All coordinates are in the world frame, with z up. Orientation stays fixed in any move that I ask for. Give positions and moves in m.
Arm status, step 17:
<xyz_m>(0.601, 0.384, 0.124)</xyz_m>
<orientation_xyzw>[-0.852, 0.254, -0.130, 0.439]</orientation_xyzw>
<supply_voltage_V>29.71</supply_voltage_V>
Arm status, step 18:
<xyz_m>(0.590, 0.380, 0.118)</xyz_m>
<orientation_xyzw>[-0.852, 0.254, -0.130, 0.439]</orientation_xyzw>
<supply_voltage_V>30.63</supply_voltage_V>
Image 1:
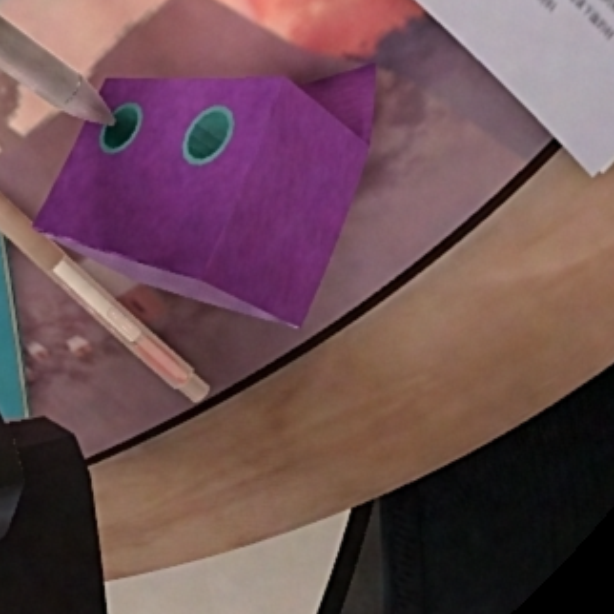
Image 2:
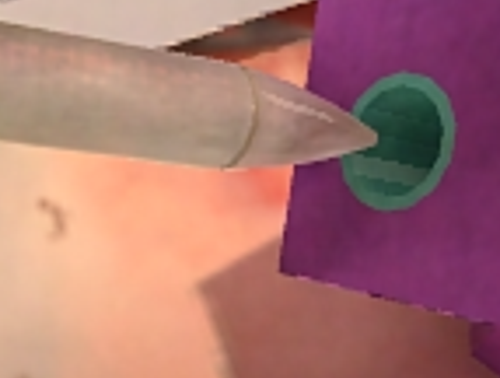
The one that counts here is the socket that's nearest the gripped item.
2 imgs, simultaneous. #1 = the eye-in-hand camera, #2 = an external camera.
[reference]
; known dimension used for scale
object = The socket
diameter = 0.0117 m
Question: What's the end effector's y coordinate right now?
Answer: 0.380

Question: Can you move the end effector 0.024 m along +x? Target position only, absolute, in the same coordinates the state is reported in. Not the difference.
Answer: (0.614, 0.380, 0.118)

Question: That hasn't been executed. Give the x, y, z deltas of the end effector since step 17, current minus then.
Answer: (-0.011, -0.004, -0.006)
